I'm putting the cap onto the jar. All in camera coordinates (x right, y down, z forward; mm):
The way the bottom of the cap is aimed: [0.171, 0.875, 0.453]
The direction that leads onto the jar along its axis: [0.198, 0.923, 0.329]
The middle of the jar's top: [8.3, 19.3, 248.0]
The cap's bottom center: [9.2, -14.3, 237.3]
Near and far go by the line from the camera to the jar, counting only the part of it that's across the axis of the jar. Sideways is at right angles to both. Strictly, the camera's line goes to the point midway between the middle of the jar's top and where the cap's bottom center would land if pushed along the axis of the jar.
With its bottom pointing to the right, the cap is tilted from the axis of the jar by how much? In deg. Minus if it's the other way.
-1
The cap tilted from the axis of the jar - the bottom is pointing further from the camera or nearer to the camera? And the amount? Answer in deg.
further, 8°
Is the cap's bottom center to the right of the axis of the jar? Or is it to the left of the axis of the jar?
right
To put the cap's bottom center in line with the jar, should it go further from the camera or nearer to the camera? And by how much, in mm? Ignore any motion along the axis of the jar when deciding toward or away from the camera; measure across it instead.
nearer, 1 mm
